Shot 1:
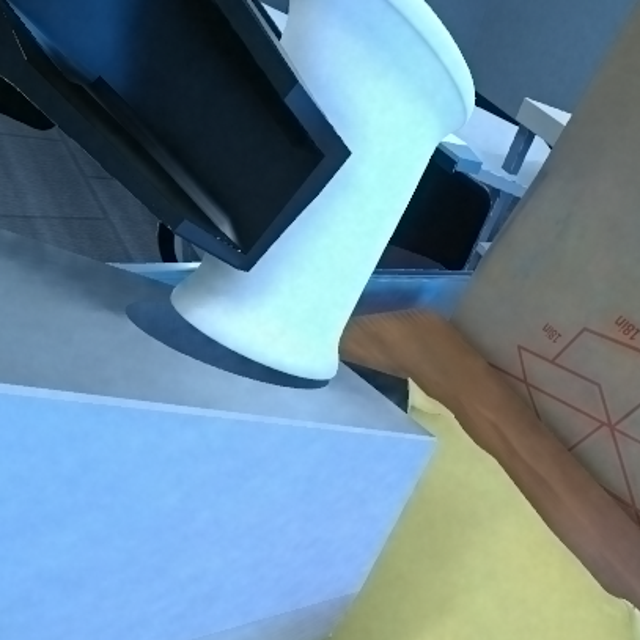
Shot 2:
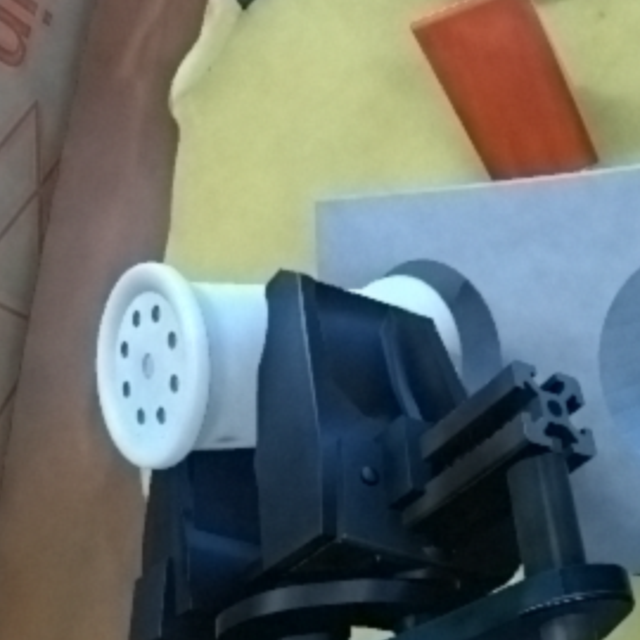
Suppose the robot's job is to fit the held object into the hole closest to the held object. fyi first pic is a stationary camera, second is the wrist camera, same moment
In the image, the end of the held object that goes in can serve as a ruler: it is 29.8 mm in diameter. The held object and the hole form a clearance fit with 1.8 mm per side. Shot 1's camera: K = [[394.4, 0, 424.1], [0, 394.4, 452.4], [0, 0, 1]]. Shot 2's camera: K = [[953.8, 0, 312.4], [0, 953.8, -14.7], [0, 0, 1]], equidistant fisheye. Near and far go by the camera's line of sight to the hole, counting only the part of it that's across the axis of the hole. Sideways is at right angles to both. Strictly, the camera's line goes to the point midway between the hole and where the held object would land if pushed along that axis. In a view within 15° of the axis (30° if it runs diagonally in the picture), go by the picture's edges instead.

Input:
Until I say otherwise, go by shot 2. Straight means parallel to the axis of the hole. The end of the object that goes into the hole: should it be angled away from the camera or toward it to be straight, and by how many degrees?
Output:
Away from the camera, 2°
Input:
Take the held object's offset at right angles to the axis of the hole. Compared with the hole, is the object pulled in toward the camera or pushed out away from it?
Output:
Pushed out
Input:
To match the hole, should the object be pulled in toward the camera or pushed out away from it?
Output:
Pulled in
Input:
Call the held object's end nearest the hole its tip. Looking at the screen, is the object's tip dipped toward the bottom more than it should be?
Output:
Yes
